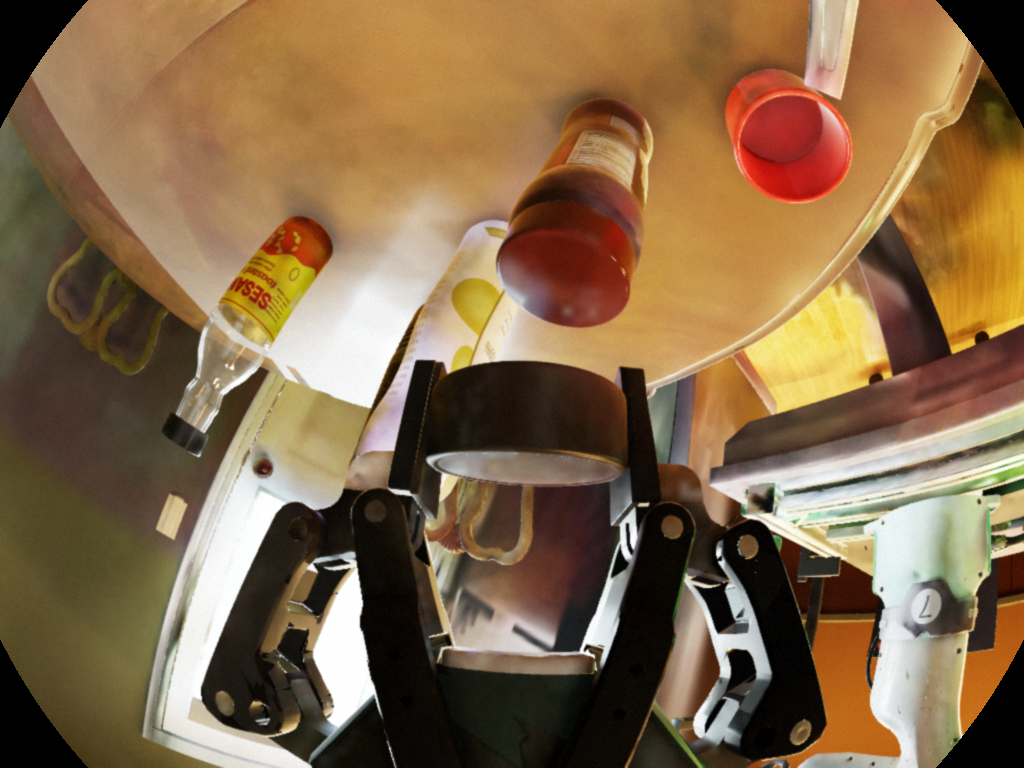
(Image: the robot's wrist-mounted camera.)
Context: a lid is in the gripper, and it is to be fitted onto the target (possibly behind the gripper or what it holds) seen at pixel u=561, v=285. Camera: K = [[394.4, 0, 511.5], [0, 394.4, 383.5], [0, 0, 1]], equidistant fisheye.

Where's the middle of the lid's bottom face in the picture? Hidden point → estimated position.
(529, 400)

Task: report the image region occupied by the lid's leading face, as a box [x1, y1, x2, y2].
[433, 358, 625, 427]

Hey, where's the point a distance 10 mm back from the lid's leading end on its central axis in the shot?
(527, 438)

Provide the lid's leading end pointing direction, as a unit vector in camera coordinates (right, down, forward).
[0.05, -0.93, 0.38]

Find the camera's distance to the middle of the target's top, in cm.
11.6 cm

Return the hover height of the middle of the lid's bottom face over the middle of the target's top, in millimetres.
35.0

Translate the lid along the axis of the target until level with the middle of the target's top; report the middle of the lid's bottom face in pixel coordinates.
(560, 301)

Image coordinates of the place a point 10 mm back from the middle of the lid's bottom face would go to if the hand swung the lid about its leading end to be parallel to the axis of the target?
(518, 435)

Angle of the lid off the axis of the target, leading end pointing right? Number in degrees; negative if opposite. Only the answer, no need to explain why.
-15

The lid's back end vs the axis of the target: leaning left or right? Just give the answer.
Right

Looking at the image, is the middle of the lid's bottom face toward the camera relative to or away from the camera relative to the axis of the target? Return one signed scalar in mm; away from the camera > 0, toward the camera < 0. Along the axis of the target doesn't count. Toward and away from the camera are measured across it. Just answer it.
+7.1

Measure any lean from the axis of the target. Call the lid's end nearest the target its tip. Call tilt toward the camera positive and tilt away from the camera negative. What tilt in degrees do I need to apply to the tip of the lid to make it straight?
-5°

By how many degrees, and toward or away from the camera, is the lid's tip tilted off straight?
5 degrees, toward the camera.
